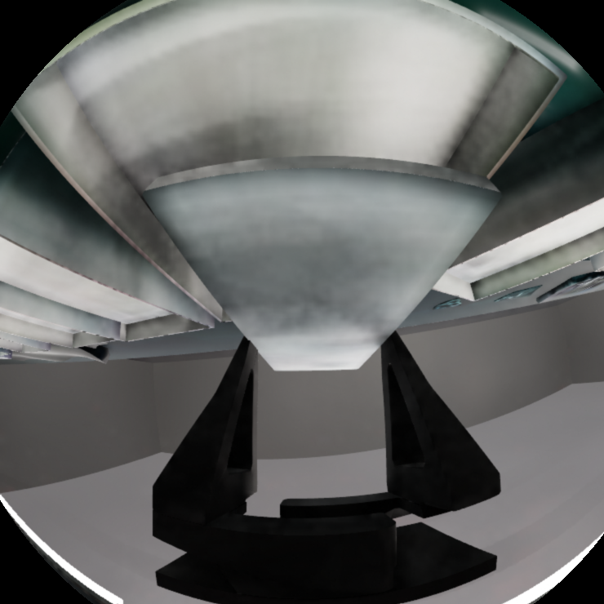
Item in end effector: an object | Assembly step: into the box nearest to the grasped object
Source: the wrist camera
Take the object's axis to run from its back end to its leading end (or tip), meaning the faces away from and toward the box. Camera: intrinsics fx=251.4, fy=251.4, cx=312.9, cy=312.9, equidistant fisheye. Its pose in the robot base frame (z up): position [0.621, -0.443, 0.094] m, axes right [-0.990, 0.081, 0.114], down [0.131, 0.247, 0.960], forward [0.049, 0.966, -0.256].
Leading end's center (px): (319, 328)
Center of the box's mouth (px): (296, 255)
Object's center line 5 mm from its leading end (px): (319, 339)
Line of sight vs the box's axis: 62 degrees
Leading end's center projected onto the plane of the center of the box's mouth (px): (312, 272)
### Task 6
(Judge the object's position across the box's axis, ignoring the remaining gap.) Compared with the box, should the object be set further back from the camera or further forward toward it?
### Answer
Further forward
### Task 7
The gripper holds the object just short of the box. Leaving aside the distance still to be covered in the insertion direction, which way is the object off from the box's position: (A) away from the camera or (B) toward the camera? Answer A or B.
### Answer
A
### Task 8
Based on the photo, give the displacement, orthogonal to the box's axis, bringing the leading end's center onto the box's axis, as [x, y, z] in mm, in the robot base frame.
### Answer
[4.7, -18.3, 0.0]
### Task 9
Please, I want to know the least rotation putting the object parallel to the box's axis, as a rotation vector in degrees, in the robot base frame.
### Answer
[-8, -5, 0]
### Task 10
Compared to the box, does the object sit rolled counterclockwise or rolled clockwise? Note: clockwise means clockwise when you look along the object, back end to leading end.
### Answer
Counterclockwise
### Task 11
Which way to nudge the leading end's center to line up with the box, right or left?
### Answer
Left
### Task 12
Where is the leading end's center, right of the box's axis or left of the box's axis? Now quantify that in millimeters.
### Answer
5.8 mm right
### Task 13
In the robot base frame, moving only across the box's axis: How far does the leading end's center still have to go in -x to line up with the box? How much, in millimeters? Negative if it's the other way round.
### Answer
-4.7
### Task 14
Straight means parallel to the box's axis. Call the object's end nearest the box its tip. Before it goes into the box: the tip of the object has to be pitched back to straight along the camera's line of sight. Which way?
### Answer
Toward the lens
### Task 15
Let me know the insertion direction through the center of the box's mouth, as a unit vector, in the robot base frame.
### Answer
[0.00, 0.00, -1.00]
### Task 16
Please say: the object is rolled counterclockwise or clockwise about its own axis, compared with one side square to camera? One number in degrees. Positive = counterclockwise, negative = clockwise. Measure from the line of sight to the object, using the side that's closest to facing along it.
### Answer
-2
